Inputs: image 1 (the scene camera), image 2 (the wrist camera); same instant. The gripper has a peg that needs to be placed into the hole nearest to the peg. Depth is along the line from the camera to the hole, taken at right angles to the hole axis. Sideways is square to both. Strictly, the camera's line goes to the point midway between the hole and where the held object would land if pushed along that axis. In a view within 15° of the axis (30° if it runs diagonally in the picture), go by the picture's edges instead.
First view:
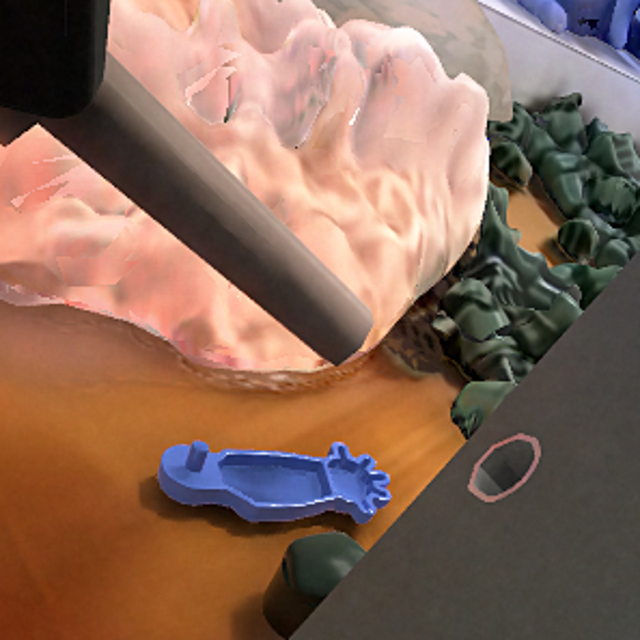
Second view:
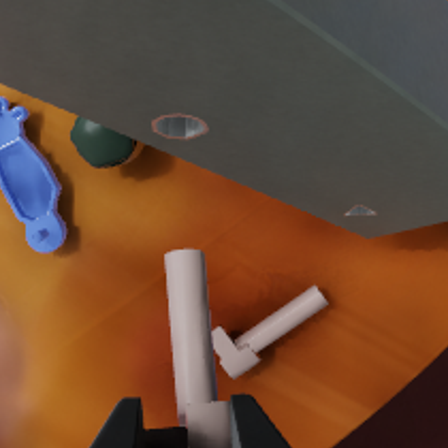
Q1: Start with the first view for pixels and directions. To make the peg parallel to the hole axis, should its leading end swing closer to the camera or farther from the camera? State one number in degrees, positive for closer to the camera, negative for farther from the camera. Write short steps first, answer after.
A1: If it were straight, the peg would be seen about 71° from end-on
It's seen about 65° from end-on
Its rear end leans 71 - 65 = 6° closer to the camera, so its leading end points farther from the camera
Final answer: 6
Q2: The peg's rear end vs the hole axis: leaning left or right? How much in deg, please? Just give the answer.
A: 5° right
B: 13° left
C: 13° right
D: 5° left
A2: D
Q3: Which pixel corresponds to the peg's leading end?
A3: [347, 337]
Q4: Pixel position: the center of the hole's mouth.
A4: [503, 467]
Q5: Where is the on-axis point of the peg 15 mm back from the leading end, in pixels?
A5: [188, 193]
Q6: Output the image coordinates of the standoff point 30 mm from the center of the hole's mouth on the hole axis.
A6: [290, 222]
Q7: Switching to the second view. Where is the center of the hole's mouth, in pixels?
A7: [179, 127]
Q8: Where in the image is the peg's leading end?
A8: [184, 254]
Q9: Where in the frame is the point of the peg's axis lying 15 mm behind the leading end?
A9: [192, 349]
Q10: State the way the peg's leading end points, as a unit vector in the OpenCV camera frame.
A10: [-0.08, -0.95, 0.32]
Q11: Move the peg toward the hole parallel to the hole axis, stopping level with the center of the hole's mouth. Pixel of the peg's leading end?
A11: [190, 133]
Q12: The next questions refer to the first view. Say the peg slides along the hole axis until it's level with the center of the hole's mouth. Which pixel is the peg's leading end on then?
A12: [485, 485]
